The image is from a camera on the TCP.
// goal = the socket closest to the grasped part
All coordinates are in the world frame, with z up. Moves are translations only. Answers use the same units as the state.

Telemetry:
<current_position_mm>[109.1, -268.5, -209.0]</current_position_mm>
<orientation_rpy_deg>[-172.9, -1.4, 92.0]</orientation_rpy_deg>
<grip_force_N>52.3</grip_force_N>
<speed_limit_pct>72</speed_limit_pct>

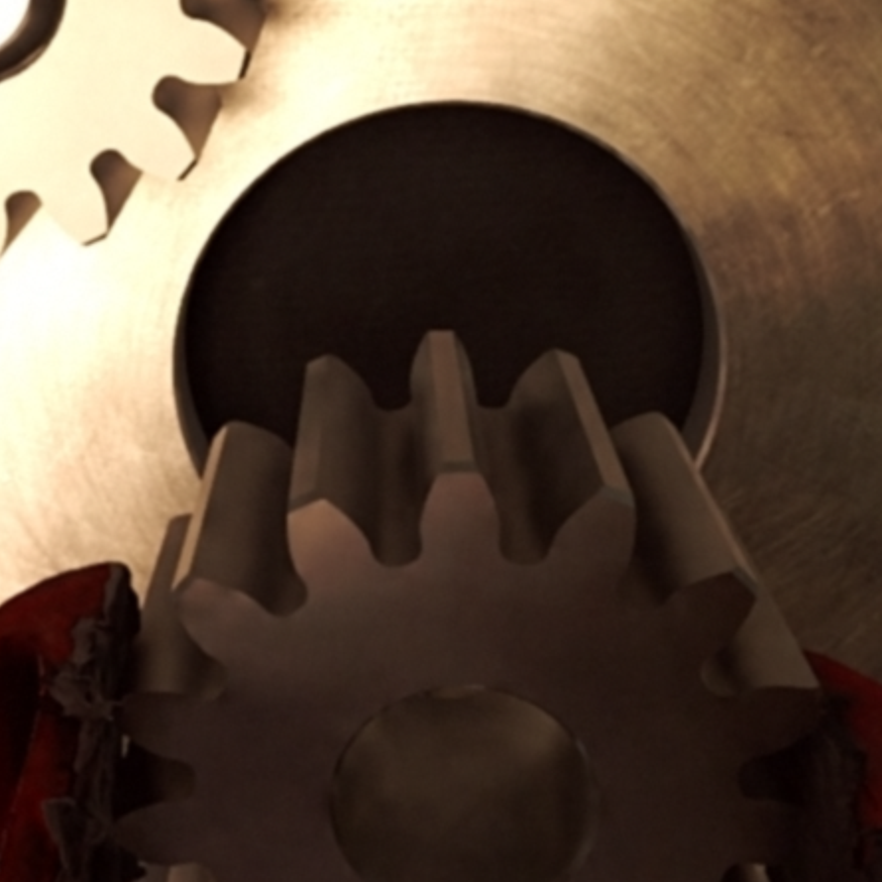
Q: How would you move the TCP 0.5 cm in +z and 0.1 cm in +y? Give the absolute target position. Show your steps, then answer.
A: Now at [109.1, -268.5, -209.0]
Move by [0.0, 1.0, 5.0]
x: 109.1 + 0.0 = 109.1
y: -268.5 + 1.0 = -267.5
z: -209.0 + 5.0 = -204.0
Final answer: [109.1, -267.5, -204.0]
